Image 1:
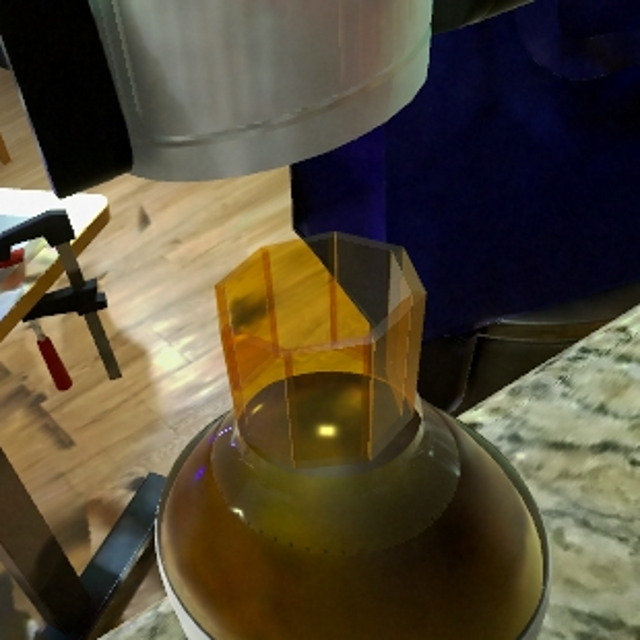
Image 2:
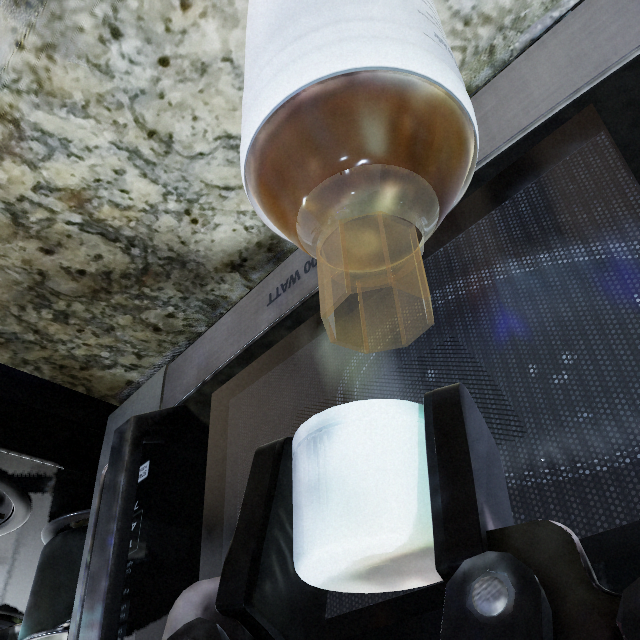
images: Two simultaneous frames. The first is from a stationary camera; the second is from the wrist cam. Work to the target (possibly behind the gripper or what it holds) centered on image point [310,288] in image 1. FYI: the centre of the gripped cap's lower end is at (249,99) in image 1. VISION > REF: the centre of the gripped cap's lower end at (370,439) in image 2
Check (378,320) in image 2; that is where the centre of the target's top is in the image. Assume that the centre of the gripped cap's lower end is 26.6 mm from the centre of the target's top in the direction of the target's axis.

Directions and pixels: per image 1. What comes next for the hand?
Move the gripped cap 4.7 mm right and 2.8 mm farther from the camera. Then guide it straight on.
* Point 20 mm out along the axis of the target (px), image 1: (302,139)
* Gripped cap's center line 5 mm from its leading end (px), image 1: (244,46)
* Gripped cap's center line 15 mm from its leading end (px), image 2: (379,514)
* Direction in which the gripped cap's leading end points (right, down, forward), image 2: [-0.06, -0.78, 0.63]
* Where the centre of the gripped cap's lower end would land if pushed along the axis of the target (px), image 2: (357,330)
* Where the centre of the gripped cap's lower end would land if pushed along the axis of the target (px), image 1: (272,307)
